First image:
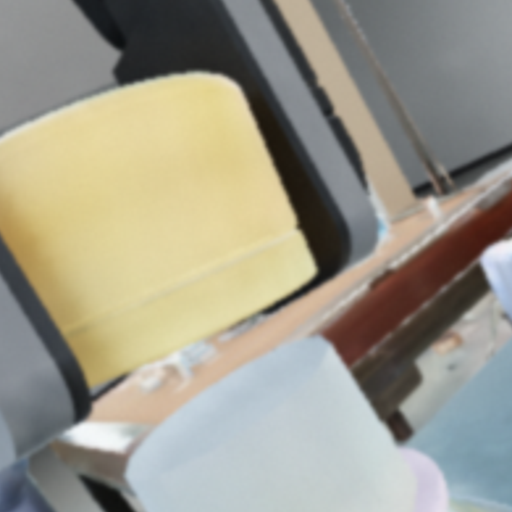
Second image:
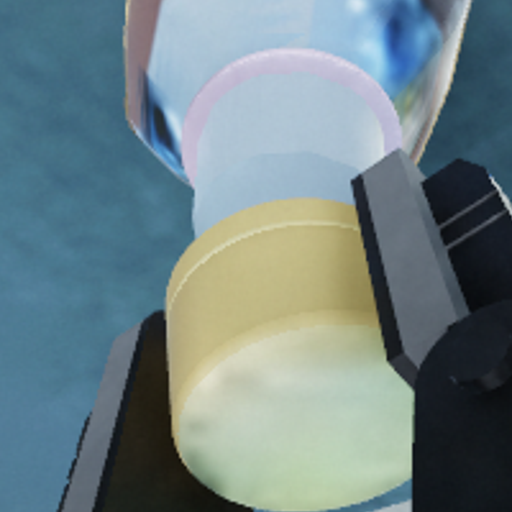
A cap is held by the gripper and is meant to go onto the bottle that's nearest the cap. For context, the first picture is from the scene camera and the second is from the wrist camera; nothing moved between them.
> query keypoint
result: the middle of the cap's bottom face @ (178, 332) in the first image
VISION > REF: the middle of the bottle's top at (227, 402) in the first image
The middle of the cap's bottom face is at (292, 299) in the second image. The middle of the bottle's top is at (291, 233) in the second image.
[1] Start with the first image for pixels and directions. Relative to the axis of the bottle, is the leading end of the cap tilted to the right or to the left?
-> left
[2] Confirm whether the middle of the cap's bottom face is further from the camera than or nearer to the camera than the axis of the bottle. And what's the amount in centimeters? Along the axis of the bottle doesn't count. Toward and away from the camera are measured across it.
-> 0.3 cm nearer
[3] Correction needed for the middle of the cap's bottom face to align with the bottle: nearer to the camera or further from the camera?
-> further
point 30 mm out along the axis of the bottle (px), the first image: (71, 164)
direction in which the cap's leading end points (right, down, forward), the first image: [0.39, 0.90, 0.18]
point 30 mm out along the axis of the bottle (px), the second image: (289, 413)
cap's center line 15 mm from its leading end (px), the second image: (309, 388)
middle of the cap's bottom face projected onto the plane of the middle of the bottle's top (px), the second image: (292, 248)
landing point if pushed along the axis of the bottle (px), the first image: (228, 408)
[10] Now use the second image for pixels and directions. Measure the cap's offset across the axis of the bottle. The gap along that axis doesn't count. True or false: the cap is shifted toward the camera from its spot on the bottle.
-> False
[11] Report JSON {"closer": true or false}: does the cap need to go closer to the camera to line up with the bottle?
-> {"closer": true}
